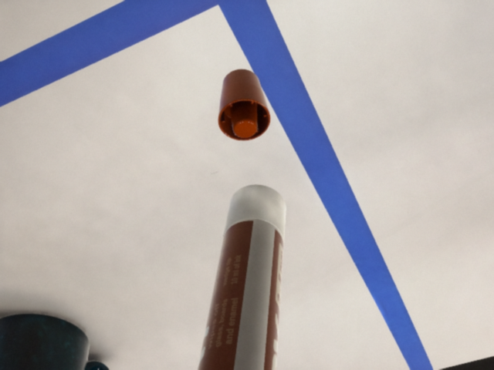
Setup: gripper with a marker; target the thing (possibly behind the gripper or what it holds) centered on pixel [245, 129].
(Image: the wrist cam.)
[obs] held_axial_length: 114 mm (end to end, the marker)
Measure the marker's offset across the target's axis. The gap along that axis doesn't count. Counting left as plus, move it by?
1.8 mm
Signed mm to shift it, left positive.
1.8 mm
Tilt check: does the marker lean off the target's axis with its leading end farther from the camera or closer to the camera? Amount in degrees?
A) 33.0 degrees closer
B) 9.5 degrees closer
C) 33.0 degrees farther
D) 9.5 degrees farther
D
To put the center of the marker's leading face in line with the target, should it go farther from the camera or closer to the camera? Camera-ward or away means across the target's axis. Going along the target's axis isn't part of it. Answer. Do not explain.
Closer
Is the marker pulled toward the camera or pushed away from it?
pushed
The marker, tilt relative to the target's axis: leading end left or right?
Right
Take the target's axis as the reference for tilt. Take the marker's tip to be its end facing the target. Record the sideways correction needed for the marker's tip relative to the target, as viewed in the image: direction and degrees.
Left, 8.0°
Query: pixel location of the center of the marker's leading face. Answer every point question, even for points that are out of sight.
(257, 206)
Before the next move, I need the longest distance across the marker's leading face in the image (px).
56 px
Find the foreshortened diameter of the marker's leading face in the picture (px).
44 px
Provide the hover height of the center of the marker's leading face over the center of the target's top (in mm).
35.6 mm
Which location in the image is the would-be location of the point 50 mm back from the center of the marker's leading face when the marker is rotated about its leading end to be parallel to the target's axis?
(272, 354)
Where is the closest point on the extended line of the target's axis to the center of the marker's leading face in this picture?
(251, 202)
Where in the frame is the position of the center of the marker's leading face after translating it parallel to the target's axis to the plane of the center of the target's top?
(250, 134)
